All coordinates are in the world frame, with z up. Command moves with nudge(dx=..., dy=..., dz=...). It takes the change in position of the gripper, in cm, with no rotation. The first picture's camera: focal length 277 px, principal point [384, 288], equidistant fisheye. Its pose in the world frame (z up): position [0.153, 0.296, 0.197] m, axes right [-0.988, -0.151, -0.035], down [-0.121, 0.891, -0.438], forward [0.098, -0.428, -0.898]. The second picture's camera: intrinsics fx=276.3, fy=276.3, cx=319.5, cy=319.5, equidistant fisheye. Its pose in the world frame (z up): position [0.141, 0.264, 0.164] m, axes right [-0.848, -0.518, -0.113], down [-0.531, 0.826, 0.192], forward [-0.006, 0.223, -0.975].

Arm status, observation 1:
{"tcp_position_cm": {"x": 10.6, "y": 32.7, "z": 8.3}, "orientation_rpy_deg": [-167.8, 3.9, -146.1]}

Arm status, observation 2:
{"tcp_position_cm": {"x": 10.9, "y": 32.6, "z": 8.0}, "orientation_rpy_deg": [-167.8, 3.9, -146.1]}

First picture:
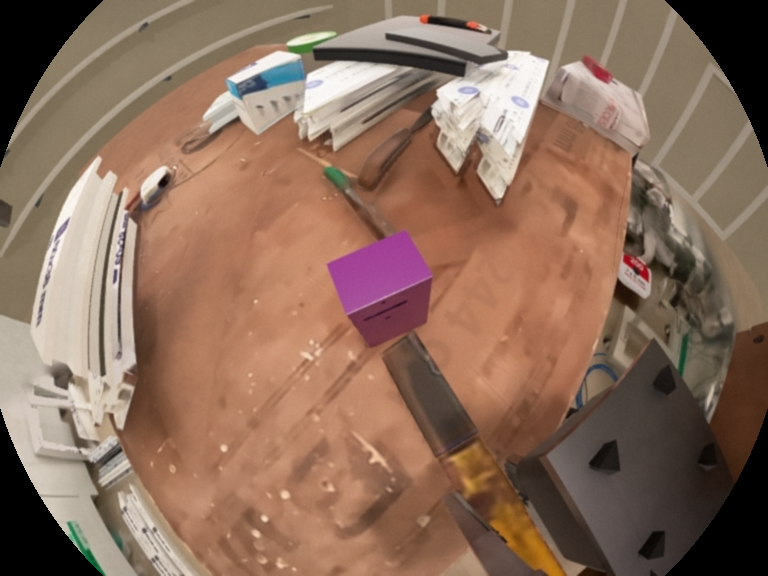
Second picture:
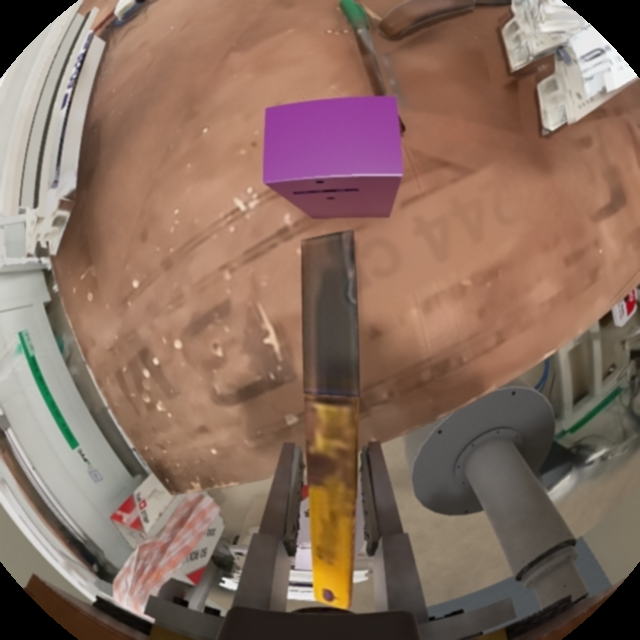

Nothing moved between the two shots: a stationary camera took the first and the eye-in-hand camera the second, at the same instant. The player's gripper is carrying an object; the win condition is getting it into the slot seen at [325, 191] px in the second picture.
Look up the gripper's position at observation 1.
{"x": 10.6, "y": 32.7, "z": 8.3}
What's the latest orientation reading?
[-167.8, 3.9, -146.1]
